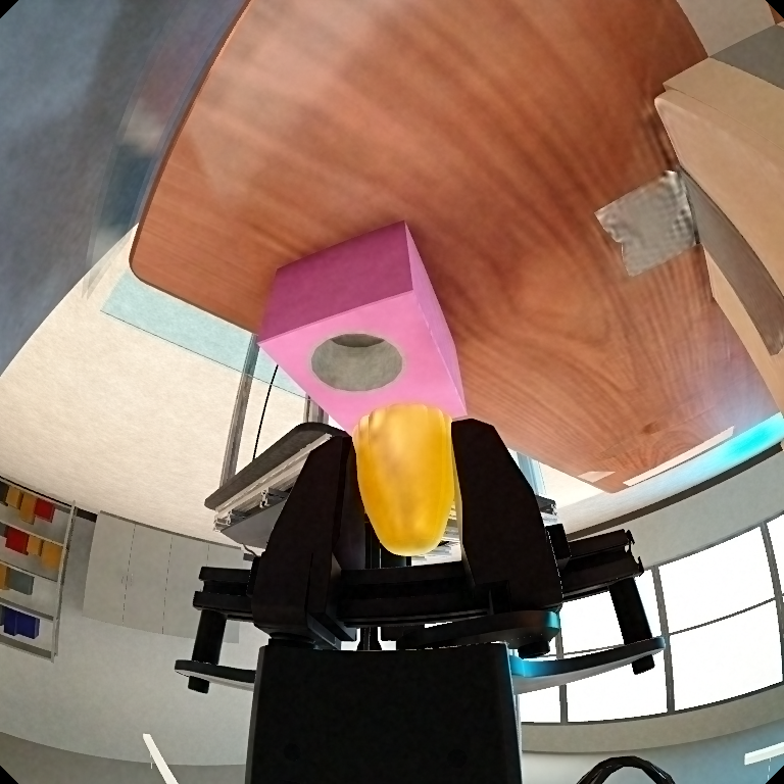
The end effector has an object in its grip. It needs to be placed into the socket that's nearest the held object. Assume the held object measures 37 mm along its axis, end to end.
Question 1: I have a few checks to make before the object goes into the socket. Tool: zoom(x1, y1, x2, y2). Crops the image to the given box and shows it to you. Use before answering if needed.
zoom(250, 250, 640, 640)
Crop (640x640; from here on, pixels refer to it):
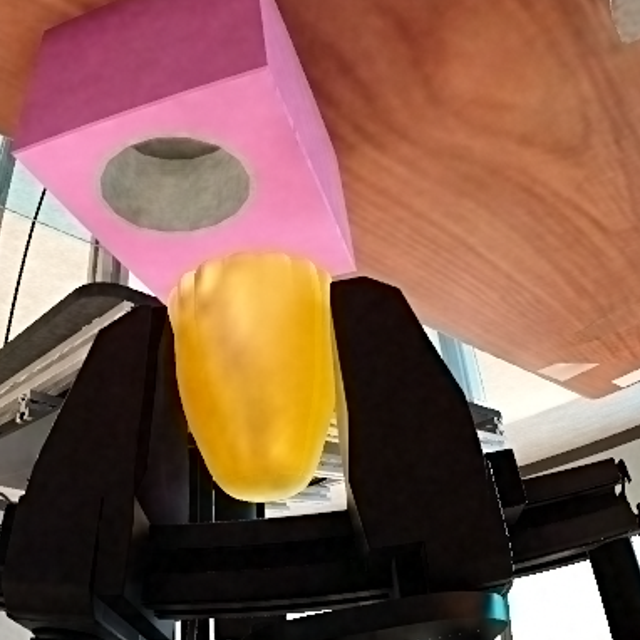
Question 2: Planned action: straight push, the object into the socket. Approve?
No. Swing the object's tail end 5° to the far side, pivoting on its leading end. Move the object 14.8 mm left and 3.3 mm to the far side. Then slide it straight in.
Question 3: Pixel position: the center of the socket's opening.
(174, 189)
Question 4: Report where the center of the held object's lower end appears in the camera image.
(251, 299)
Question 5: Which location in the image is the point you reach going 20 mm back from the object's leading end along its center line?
(258, 399)
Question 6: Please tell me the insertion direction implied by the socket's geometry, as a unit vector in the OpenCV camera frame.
[-0.04, -0.83, 0.56]
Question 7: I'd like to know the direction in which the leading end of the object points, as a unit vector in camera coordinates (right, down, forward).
[-0.04, -0.77, 0.63]
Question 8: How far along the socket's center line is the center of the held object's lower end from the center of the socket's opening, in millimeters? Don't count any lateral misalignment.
28.5 mm
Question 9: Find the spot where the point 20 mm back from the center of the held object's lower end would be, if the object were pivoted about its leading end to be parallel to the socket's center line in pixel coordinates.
(257, 403)
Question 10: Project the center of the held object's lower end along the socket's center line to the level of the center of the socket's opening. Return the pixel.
(243, 178)
